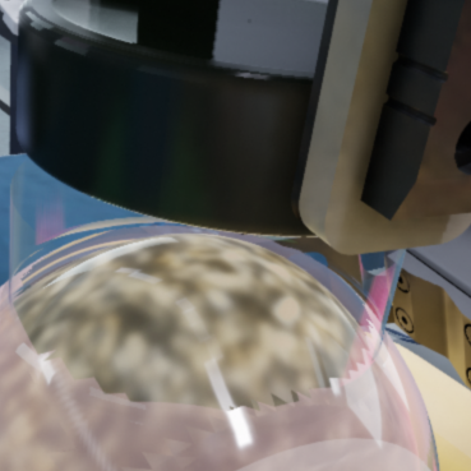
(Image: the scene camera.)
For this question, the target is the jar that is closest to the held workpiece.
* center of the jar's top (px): (206, 254)
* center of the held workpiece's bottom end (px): (237, 143)
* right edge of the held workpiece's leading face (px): (450, 172)
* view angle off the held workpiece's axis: 72°
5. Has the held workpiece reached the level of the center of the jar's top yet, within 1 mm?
no
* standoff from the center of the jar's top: 18.2 mm
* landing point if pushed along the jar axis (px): (221, 250)
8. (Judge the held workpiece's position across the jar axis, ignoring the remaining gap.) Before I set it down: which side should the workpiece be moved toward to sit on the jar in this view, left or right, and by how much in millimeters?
Left, 2.2 millimeters
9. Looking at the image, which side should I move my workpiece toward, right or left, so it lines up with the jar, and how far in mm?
Left, 2.2 mm
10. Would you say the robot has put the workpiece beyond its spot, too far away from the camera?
Yes
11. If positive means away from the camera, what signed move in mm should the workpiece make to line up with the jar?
-2.4 mm
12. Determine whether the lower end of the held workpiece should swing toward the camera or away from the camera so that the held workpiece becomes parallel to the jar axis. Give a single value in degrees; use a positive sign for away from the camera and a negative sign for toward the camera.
0
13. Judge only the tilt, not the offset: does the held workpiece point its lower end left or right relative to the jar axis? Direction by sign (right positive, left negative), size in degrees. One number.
1
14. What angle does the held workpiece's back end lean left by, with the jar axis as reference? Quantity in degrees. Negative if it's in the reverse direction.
1
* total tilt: 1°
